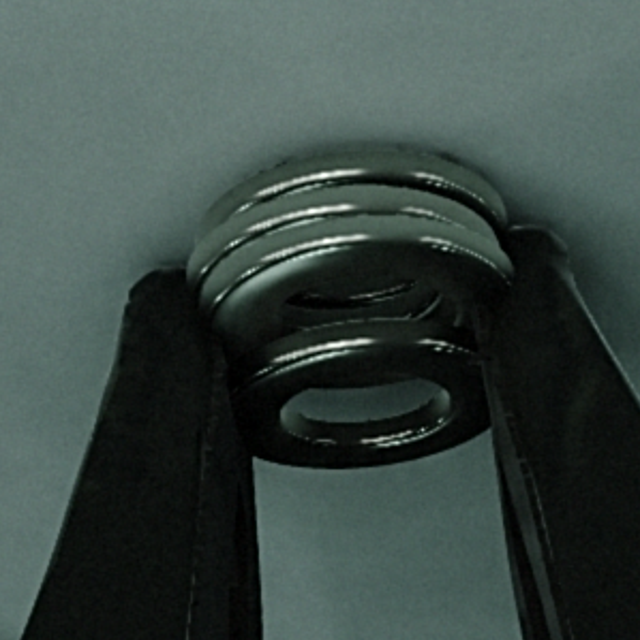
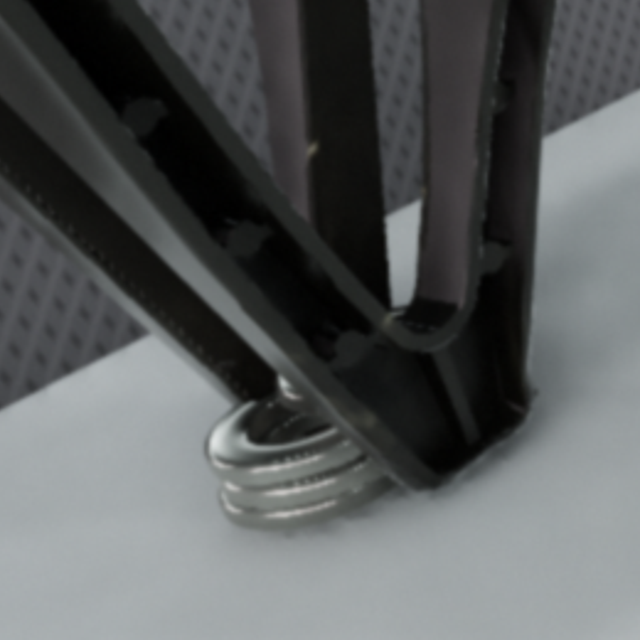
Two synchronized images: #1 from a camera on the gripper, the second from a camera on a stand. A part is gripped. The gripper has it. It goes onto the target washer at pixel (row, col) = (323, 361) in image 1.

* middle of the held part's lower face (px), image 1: (363, 385)
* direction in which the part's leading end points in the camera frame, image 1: [-0.11, -0.84, 0.53]
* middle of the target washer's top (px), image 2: (308, 408)
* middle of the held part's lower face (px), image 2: (381, 365)
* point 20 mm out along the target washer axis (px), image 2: (240, 203)
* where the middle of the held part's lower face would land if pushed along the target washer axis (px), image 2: (382, 368)
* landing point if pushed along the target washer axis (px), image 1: (362, 380)
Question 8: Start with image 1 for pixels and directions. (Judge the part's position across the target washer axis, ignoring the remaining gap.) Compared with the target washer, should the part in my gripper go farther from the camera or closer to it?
It should go closer to the camera.
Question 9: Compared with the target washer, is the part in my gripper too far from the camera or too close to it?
It's too far from the camera.
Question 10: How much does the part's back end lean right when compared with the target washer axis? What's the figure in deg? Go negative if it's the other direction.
0
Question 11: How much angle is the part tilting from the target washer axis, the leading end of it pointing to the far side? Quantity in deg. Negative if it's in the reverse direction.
-1
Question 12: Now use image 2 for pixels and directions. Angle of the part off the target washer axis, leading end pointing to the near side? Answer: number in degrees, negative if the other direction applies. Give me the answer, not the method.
1
